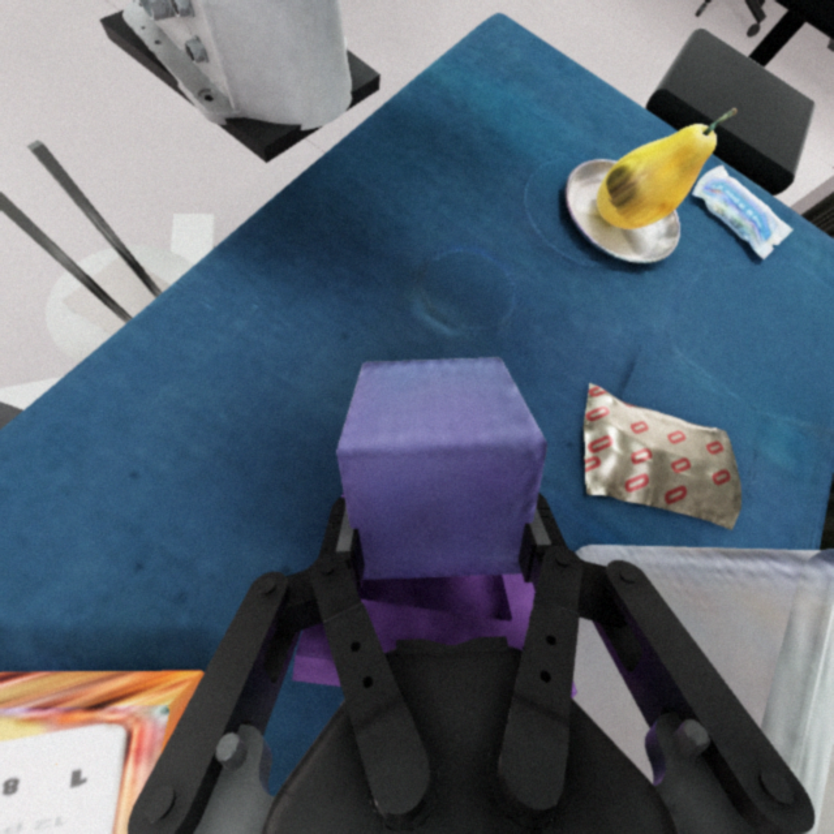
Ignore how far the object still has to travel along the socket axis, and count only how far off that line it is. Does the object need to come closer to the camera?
Yes.
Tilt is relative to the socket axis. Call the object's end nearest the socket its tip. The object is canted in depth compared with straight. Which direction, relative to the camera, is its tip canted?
Away from the camera
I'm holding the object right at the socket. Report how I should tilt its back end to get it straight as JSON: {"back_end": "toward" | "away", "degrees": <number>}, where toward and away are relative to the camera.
{"back_end": "away", "degrees": 8}
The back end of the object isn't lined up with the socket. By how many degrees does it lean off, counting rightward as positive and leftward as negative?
-13°
